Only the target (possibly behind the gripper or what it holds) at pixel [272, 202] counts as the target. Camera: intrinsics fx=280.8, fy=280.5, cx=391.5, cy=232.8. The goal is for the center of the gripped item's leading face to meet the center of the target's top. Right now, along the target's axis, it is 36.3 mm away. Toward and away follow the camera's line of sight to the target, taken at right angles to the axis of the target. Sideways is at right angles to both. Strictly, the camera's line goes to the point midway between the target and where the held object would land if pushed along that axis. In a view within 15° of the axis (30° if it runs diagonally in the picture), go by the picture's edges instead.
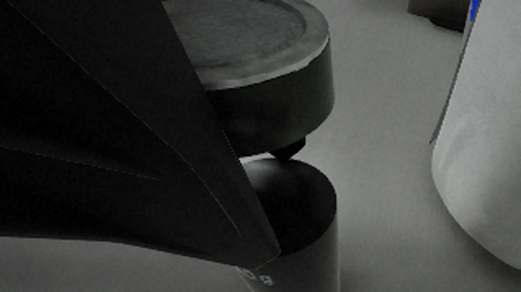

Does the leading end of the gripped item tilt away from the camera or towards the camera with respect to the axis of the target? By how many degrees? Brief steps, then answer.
If it were straight, the gripped item would be seen about 58° from end-on
It's seen about 62° from end-on
Its rear end leans 62 - 58 = 4° away from the camera, so its leading end points towards the camera
Answer: Towards, 4 degrees
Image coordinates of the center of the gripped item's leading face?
(236, 94)
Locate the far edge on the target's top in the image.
(257, 158)
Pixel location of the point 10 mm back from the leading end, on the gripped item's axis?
(216, 40)
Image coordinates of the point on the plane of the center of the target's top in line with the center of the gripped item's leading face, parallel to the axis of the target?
(273, 202)
